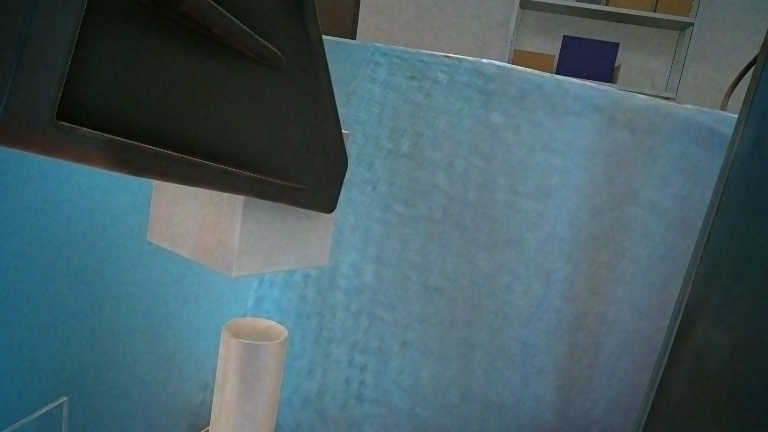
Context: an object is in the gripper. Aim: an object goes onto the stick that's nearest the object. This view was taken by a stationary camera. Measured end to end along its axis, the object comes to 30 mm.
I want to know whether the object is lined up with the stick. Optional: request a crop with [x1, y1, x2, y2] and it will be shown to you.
[130, 150, 410, 430]
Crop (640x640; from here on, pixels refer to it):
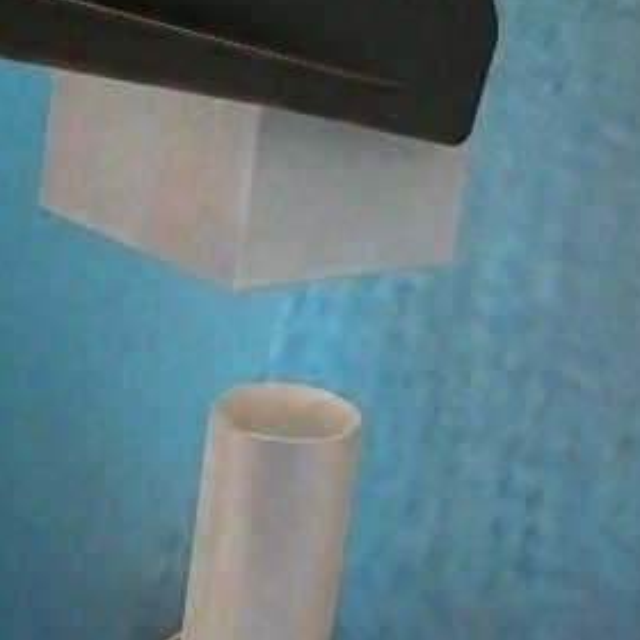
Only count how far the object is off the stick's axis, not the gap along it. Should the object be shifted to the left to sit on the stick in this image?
No
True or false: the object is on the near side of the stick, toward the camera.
True
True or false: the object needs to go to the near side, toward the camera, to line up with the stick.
False
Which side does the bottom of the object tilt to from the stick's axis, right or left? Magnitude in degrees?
left, 1 degree
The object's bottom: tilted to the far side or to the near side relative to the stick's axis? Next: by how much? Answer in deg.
near side, 1 degree
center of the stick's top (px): (287, 409)
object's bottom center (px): (248, 236)
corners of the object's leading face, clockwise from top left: (34, 206), (261, 191), (454, 266), (231, 296)
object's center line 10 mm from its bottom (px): (263, 135)
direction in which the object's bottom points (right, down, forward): [-0.18, 0.97, 0.16]
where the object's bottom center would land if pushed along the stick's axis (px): (225, 413)
